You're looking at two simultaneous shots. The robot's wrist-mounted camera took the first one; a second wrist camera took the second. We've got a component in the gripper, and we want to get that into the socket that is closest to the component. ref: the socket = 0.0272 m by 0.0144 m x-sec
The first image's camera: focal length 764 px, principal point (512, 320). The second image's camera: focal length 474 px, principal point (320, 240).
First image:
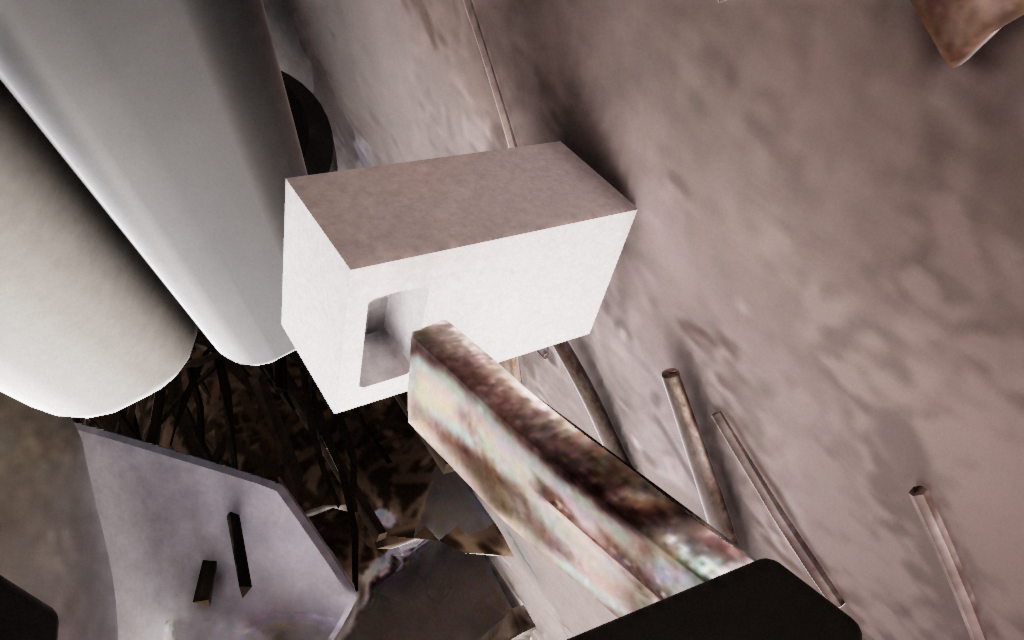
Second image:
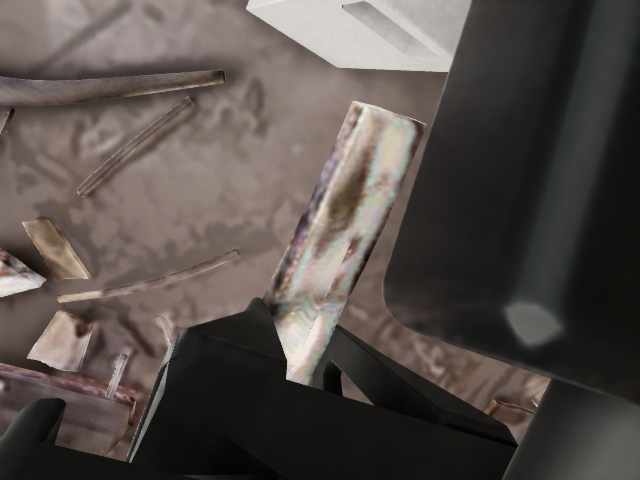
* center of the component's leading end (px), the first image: (423, 367)
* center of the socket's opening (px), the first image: (393, 338)
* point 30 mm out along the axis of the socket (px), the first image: (462, 436)
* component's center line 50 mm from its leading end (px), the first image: (613, 532)
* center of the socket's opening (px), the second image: (389, 31)
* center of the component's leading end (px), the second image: (392, 110)
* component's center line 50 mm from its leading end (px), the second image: (324, 264)
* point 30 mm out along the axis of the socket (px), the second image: (342, 135)
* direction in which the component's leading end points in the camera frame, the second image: [0.37, -0.87, -0.31]
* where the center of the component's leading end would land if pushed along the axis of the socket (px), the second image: (421, 49)
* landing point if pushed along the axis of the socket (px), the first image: (382, 310)
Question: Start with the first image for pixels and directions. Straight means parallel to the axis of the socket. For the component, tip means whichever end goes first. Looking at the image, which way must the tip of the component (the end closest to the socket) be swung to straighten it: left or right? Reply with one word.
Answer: right
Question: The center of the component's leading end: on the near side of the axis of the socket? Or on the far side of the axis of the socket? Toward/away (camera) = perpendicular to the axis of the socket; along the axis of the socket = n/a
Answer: near side
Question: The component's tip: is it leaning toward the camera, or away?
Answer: away
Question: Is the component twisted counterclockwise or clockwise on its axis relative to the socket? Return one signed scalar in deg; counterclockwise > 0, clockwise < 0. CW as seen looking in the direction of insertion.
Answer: -1
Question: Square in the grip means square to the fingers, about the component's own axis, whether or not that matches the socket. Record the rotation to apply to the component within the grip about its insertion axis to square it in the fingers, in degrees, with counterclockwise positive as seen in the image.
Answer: +21°
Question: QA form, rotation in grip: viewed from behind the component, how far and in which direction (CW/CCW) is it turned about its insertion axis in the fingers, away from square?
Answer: 21° CW
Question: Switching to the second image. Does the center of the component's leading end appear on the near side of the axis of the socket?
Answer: no
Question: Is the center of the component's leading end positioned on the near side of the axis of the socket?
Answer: no
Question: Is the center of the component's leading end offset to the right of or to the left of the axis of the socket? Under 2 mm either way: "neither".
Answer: right
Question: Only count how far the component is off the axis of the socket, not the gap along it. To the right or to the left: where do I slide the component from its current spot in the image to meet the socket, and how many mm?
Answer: To the left, 10 mm
